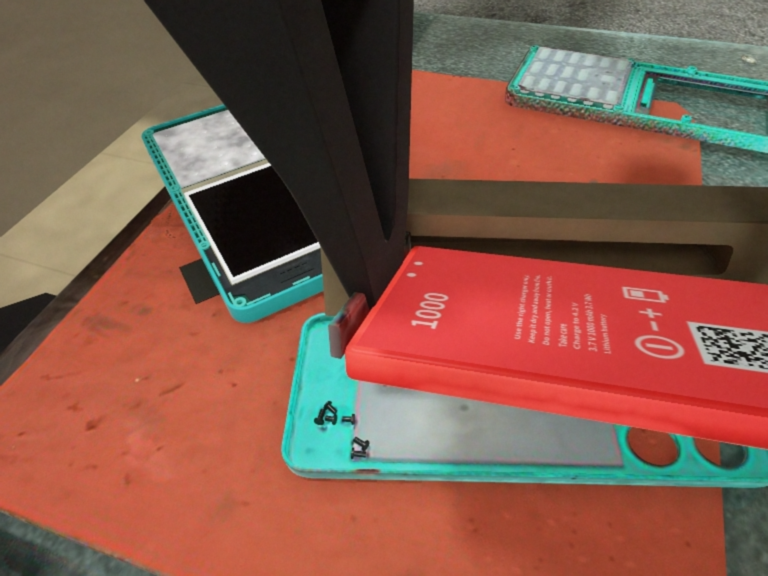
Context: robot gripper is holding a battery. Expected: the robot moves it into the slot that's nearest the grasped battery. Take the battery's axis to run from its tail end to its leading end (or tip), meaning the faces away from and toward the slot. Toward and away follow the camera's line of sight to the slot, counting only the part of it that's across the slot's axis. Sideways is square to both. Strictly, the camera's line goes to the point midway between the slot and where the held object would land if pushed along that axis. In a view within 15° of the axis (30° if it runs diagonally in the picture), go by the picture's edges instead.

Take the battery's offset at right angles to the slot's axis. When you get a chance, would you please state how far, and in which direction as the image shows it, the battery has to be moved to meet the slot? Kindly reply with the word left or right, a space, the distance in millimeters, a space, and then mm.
left 1 mm
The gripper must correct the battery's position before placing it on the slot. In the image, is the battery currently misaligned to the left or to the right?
To the right
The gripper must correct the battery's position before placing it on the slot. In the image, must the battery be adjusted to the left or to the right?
To the left
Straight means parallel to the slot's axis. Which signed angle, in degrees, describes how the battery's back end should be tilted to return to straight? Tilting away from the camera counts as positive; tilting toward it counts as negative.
+13°
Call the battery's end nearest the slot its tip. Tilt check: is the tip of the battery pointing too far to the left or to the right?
right
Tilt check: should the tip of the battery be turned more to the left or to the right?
left
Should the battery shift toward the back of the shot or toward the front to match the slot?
Toward the back
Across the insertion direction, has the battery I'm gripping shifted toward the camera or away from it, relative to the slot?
It has shifted toward the camera.
